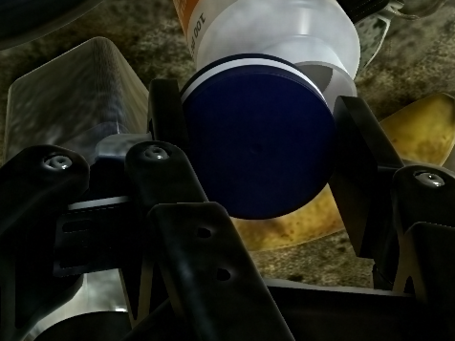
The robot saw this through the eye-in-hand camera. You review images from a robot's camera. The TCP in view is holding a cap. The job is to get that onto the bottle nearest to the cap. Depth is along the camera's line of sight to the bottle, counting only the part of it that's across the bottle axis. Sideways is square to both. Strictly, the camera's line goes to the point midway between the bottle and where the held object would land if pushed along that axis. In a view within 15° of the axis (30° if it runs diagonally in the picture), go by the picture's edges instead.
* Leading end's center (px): [248, 126]
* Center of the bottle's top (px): [301, 106]
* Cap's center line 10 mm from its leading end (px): [253, 142]
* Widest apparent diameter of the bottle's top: 115 px
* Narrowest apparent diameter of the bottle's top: 83 px
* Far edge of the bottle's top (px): [317, 144]
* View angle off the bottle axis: 43°
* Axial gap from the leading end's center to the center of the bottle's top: 16 mm
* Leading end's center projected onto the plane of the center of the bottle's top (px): [233, 90]
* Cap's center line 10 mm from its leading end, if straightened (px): [258, 152]
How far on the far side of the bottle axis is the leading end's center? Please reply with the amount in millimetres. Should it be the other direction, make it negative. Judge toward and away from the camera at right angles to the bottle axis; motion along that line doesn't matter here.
-15
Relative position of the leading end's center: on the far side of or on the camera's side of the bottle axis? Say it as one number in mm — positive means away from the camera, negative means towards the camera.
-15
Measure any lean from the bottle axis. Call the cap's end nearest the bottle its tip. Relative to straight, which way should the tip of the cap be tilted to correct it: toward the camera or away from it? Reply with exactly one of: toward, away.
toward
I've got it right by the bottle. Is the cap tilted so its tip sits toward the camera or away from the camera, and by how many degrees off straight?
Tip away from the camera, 18°
